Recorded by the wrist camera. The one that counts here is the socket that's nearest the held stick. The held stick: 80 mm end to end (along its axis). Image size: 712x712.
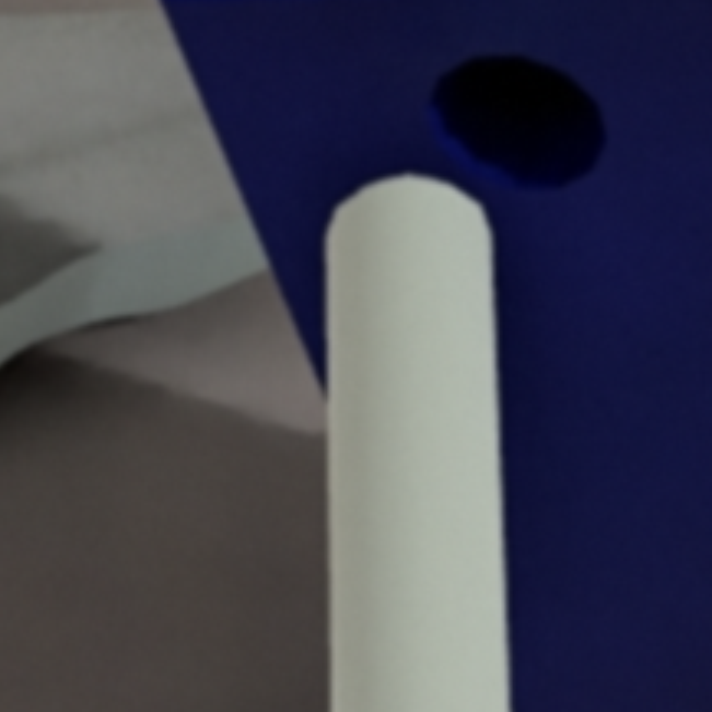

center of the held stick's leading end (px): (407,207)
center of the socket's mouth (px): (516,124)
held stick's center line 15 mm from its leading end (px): (415,497)
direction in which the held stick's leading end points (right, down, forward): [-0.02, -0.91, 0.40]
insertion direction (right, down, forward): [0.22, -0.89, 0.40]

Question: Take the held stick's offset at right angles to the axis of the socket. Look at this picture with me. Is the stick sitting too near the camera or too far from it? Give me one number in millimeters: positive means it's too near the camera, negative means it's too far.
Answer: -3 mm
